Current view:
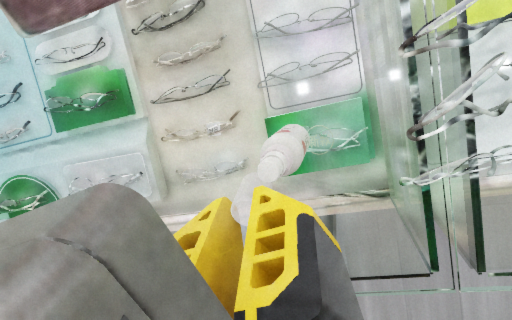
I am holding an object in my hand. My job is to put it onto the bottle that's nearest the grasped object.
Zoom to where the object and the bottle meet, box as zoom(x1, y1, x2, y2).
zoom(210, 130, 310, 230)
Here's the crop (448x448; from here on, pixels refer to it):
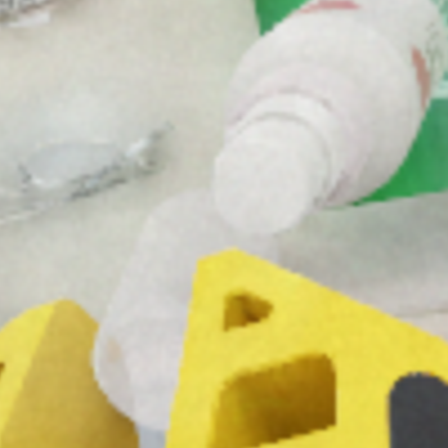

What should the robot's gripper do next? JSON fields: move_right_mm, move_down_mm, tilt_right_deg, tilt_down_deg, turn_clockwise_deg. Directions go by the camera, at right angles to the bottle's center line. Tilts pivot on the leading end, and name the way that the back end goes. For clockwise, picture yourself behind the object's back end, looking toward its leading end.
{"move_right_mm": 4.2, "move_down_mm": -5.8, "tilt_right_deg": -3, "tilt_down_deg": -13, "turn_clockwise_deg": 0}
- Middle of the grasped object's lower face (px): x=209, y=252
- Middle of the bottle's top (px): x=259, y=189
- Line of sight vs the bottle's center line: 18.6°
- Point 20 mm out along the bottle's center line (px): x=221, y=235
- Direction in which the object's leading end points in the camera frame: [0.18, -0.42, 0.89]
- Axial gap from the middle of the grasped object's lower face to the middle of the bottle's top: 8 mm
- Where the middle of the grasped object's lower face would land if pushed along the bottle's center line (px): x=224, y=233
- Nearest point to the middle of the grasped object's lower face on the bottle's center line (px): x=245, y=206
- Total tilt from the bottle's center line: 13.0°
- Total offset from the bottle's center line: 7 mm
